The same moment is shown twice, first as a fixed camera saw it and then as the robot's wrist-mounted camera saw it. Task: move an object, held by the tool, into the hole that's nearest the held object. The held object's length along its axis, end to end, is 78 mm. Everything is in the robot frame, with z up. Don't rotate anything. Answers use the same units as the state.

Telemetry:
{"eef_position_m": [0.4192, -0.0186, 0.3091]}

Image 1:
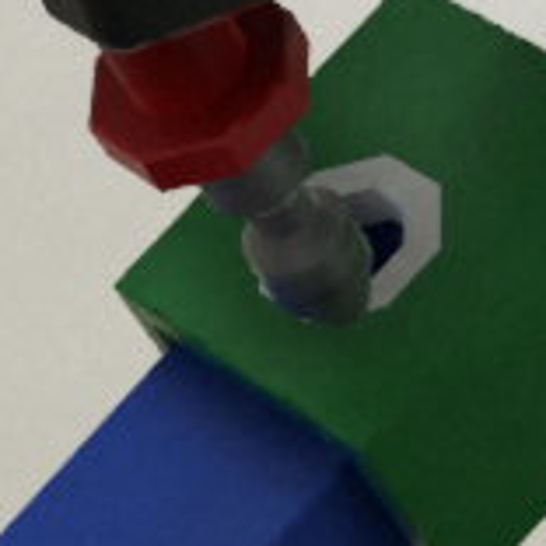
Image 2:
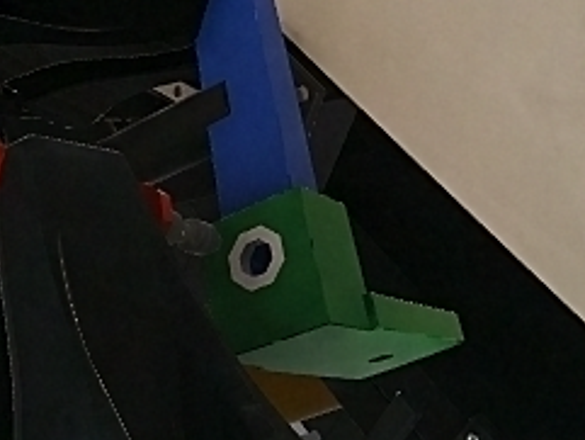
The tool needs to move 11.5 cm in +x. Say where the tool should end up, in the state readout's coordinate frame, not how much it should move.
[0.5342, -0.0186, 0.3091]
